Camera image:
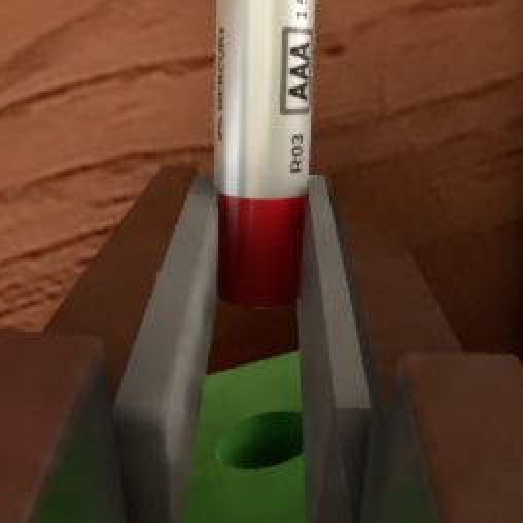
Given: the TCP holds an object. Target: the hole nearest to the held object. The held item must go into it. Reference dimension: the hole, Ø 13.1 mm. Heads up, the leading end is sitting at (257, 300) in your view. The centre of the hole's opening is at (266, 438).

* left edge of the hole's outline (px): (215, 451)
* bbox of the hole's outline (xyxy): [215, 410, 317, 469]
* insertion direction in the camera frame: [0.25, 0.91, 0.32]
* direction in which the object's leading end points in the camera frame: [-0.02, 0.92, 0.40]
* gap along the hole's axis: 16.9 mm
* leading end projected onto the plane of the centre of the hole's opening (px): (289, 423)
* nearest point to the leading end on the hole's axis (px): (231, 313)
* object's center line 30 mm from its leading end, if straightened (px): (189, 46)
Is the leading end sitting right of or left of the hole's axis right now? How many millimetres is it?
right, 3.2 mm
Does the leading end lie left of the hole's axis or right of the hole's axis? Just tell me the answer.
right
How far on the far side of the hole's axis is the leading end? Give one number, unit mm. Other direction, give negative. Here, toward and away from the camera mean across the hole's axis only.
2.1
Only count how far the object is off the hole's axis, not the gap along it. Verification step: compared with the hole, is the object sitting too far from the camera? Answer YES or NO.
YES
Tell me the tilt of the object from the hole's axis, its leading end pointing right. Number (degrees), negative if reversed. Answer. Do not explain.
-15.2
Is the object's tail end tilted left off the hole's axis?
no
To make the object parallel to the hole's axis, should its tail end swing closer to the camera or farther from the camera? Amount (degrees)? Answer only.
farther, 5.5 degrees
